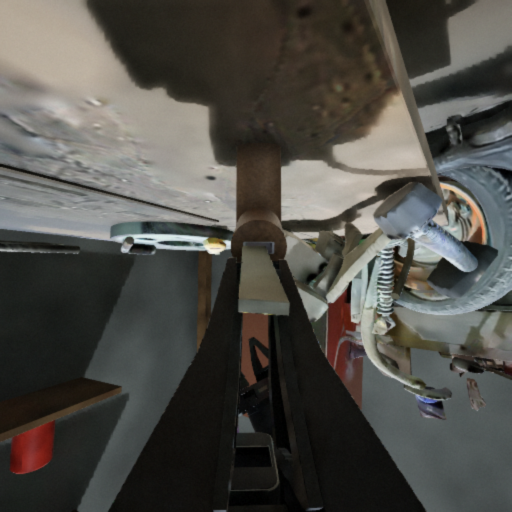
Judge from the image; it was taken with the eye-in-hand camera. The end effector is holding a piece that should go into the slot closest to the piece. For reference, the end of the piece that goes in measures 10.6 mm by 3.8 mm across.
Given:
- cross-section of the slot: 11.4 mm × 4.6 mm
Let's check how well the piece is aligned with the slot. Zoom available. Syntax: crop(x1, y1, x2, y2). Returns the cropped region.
crop(210, 210, 310, 310)
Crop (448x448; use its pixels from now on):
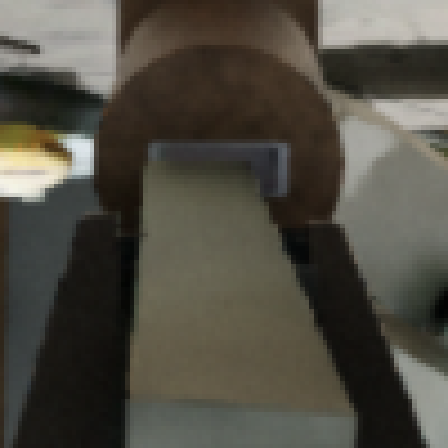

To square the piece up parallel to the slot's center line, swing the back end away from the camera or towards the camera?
Away

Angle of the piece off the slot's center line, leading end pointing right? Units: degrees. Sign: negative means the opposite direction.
-3

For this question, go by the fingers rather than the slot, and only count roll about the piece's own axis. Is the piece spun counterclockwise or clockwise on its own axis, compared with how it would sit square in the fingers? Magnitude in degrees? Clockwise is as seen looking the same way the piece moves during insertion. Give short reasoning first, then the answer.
Across its leading end, its midline runs from [145, 179] to [248, 179]
Square in the fingers, that would run from [145, 178] to [248, 179]
So it's rolled about 0°
So: 0°
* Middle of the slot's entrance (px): [218, 169]
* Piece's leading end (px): [197, 179]
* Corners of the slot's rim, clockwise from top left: [157, 145], [279, 146], [278, 192], [157, 192]
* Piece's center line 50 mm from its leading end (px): [236, 422]
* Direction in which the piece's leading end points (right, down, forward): [-0.05, -0.29, 0.96]
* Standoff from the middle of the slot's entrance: 2.3 mm
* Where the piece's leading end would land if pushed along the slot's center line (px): [197, 171]
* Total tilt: 4°
